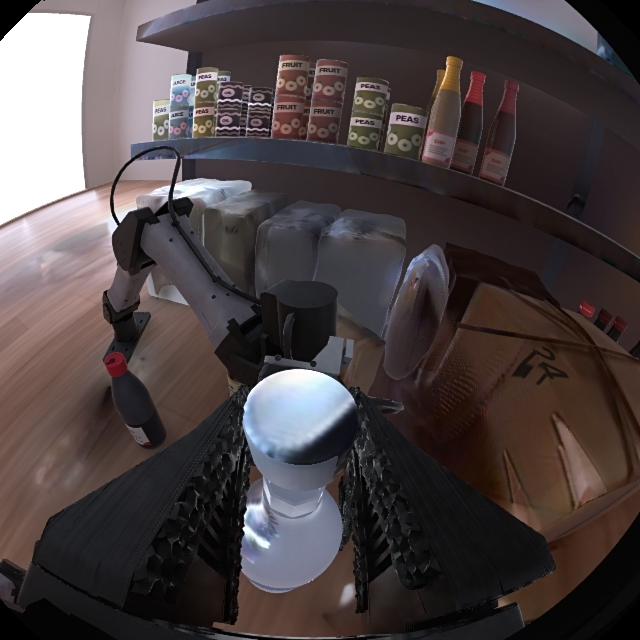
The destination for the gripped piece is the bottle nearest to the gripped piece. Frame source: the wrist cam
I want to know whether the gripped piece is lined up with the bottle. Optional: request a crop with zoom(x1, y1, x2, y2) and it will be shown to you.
zoom(150, 360, 360, 570)
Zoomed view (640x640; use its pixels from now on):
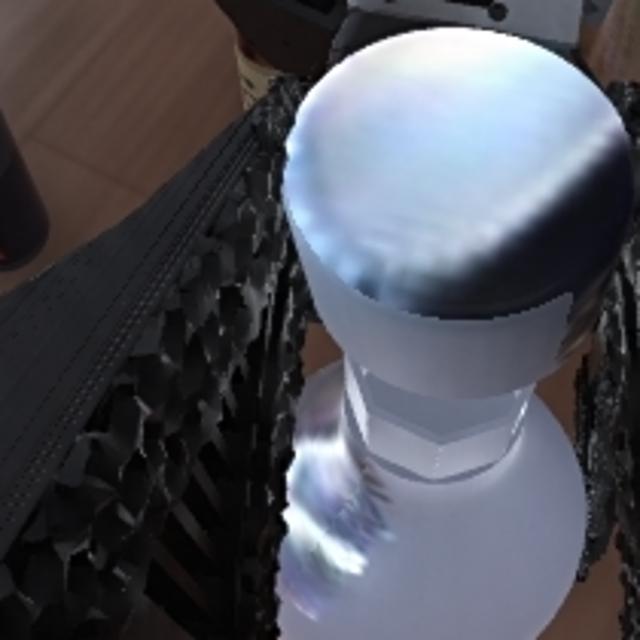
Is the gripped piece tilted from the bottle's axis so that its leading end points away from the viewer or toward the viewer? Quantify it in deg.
Away, 2 degrees
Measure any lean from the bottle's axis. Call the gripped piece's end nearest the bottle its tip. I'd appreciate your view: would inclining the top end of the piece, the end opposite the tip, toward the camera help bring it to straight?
No
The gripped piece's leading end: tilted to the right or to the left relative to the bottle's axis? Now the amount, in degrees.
Right, 4 degrees
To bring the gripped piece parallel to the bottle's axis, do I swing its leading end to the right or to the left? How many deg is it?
Left, 4 degrees
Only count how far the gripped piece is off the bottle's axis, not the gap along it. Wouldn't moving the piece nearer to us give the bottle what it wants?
No
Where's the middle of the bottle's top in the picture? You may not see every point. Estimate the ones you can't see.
(442,351)
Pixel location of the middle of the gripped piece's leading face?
(457,262)
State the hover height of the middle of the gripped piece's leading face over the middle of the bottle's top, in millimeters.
34.0 mm
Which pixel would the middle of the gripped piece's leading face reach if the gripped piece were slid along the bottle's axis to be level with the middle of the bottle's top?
(441,371)
